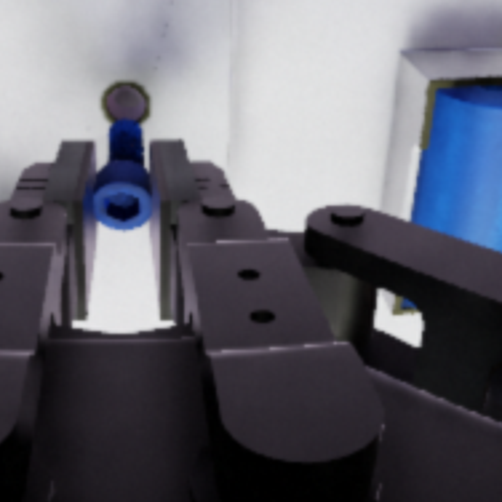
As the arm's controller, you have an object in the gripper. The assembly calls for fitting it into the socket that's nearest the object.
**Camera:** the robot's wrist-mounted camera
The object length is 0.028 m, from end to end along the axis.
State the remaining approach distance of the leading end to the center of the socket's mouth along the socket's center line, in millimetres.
3.8 mm

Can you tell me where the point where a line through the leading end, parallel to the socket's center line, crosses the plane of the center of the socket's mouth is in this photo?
[126, 125]

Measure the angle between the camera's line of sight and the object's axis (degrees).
32

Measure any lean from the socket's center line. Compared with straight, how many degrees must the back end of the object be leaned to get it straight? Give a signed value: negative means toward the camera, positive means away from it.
-8°

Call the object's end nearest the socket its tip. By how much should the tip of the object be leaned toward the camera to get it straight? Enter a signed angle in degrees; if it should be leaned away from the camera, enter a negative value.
-8°

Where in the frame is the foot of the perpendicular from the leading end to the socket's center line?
[125, 111]

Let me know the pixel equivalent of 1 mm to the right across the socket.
4.3

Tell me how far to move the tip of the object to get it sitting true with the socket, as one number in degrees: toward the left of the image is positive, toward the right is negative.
-2°

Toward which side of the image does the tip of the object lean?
Left

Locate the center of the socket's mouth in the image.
[126, 105]

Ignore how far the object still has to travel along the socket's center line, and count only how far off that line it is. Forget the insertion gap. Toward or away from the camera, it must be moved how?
Toward the camera

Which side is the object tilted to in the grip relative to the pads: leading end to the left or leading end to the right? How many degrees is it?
1° right

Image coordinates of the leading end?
[125, 132]
